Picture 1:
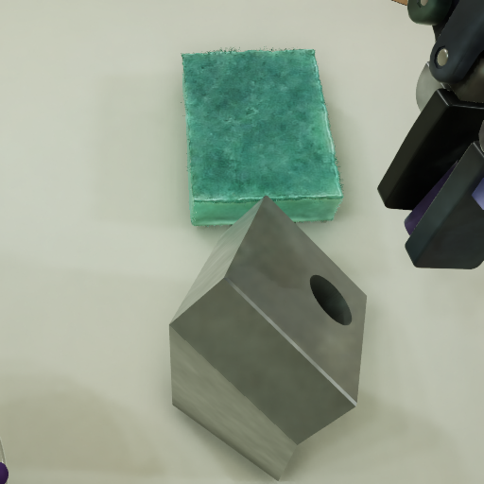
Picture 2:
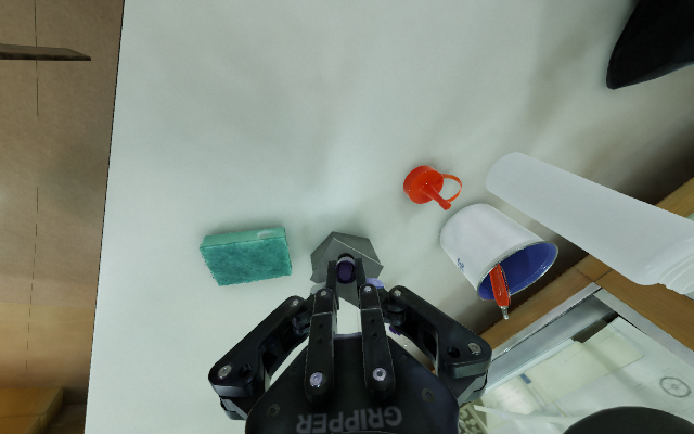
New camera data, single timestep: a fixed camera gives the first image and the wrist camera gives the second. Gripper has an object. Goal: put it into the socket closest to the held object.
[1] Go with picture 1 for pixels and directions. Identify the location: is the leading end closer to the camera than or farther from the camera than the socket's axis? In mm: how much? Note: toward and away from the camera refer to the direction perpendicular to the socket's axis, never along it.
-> Closer, 1 mm

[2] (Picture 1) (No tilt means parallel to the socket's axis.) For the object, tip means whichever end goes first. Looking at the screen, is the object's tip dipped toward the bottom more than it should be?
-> Yes

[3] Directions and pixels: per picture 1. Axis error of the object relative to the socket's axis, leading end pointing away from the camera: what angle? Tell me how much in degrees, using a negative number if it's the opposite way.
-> 5
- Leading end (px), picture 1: (423, 238)
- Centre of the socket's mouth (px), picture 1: (331, 299)
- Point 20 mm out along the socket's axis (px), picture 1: (380, 261)
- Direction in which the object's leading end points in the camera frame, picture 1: [-0.58, 0.65, 0.49]
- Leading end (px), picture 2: (346, 265)
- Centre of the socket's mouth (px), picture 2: (345, 262)
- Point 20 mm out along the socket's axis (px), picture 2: (344, 264)
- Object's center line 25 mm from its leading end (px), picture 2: (345, 273)
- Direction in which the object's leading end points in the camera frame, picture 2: [0.04, -0.03, 1.00]
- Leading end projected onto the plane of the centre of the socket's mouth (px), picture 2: (347, 261)
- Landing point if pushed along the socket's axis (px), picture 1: (334, 305)

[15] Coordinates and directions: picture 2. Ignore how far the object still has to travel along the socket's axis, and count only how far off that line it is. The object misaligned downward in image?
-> No

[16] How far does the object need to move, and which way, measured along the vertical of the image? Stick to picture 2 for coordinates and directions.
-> 1 mm toward the bottom
